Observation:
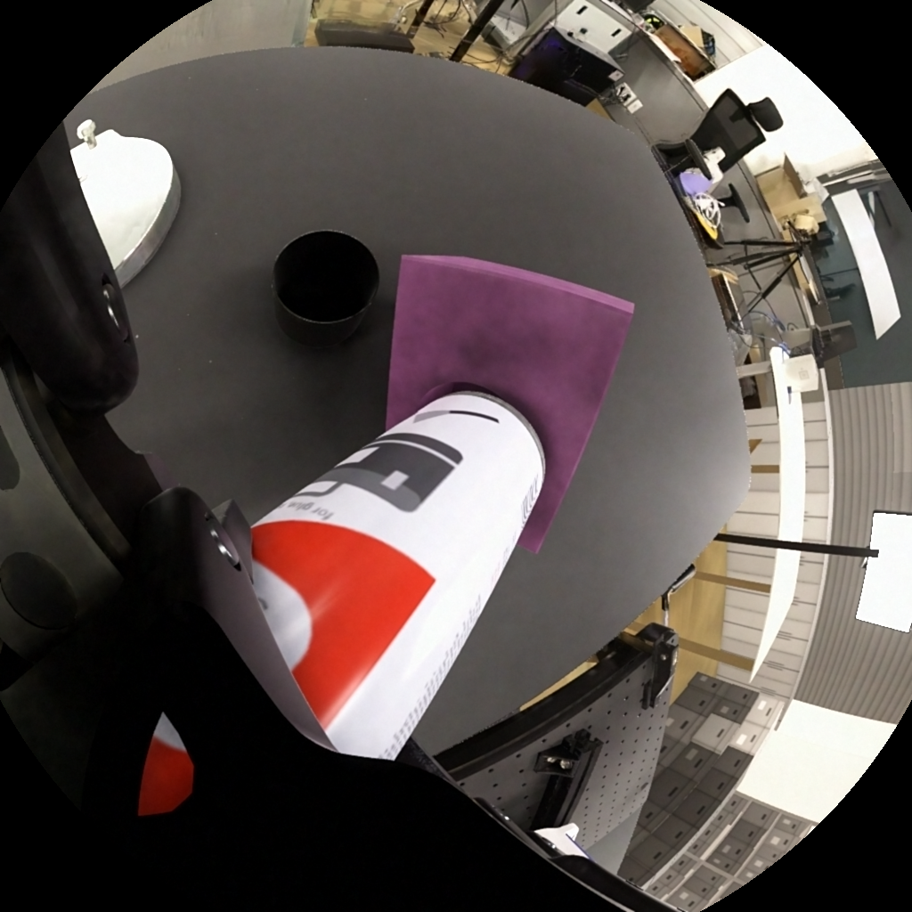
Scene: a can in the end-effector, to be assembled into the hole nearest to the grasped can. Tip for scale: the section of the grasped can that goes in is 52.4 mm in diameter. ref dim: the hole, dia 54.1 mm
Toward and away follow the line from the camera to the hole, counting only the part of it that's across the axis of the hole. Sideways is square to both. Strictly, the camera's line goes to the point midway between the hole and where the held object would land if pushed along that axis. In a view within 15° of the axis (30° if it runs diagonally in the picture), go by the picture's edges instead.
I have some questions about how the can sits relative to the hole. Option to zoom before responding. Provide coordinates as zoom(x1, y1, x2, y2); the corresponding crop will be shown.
zoom(250, 310, 730, 790)
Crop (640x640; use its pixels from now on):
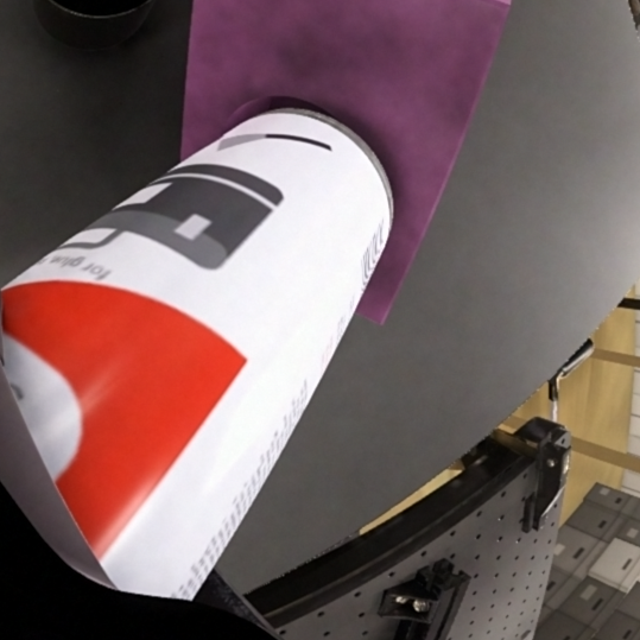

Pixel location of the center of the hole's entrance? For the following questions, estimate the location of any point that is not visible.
(289, 180)

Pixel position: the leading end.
(300, 199)

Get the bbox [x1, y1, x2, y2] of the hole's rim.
[216, 96, 374, 255]

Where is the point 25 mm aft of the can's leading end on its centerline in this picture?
(260, 245)

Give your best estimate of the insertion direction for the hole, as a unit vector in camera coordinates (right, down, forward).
[0.47, -0.45, 0.76]

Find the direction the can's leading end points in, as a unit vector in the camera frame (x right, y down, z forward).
[0.42, -0.43, 0.80]

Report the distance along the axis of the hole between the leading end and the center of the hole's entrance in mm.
12.0 mm

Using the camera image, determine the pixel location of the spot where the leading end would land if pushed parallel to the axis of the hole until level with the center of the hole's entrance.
(318, 180)

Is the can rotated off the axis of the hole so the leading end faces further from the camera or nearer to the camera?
further

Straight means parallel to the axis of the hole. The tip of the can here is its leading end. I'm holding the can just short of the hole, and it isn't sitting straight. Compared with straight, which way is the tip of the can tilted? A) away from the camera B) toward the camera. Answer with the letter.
A

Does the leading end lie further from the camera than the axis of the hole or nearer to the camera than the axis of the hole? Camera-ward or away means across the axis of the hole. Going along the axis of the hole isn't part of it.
nearer

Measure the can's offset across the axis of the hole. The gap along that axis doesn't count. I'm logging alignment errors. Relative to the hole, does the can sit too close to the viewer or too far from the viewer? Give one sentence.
It sits too close to the viewer.
